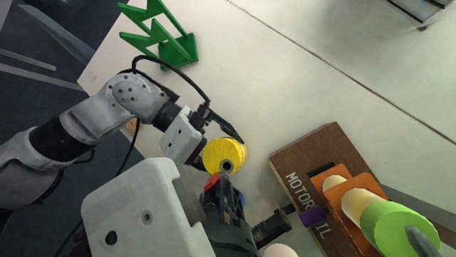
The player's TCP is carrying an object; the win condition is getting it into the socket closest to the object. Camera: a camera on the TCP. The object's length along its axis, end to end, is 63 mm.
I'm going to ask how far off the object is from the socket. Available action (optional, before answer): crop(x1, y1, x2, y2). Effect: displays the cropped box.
crop(180, 120, 280, 220)
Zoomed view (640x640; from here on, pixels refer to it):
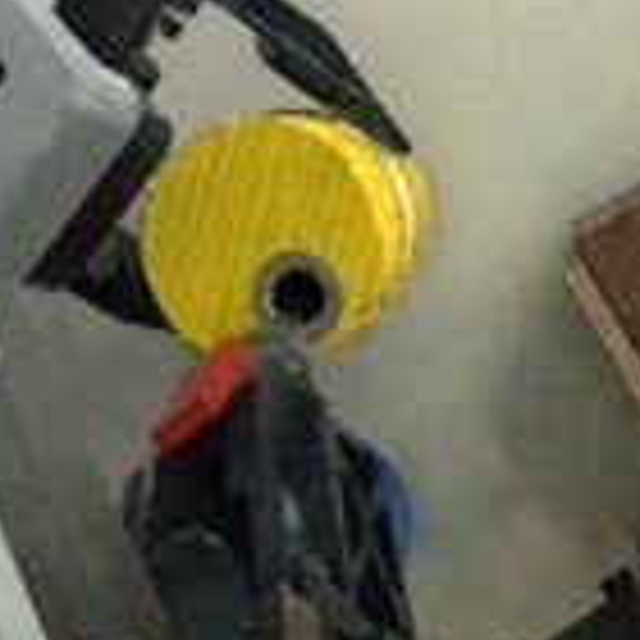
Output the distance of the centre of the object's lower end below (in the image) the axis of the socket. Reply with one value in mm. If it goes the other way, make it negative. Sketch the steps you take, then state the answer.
Leading end at (281, 333), socket at (296, 298)
Gap along the axis ≈ 3.2 mm
Pushed straight in, it lands at (285, 330)
Its miss has a component of 32.4 px down in the image
Scale that way ≈ 4.34 px/mm
Offset = 32.4 / 4.34 = 7.5 mm
Answer: +7.5
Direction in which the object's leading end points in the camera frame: [0.12, -0.12, 0.99]
